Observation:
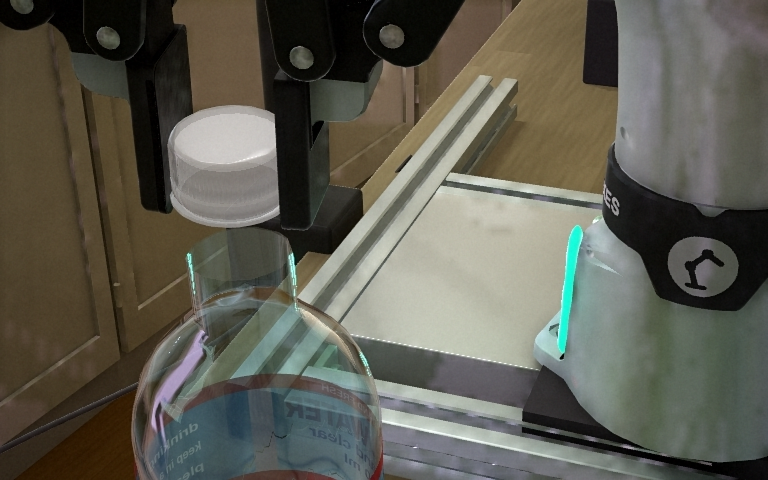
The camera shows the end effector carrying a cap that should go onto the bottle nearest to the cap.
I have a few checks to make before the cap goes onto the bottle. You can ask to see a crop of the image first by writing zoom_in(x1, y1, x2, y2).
zoom_in(110, 60, 340, 290)
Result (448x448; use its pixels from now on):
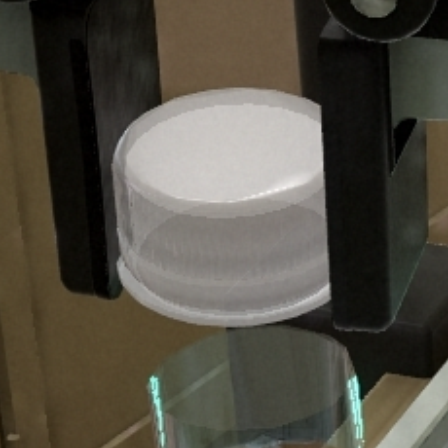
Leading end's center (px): (241,254)
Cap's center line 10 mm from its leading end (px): (235,181)
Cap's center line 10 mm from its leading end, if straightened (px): (233,176)
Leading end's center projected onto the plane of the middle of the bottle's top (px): (253,376)

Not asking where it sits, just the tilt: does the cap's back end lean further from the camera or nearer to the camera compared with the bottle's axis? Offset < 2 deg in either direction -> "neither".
Nearer
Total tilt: 7.0 deg
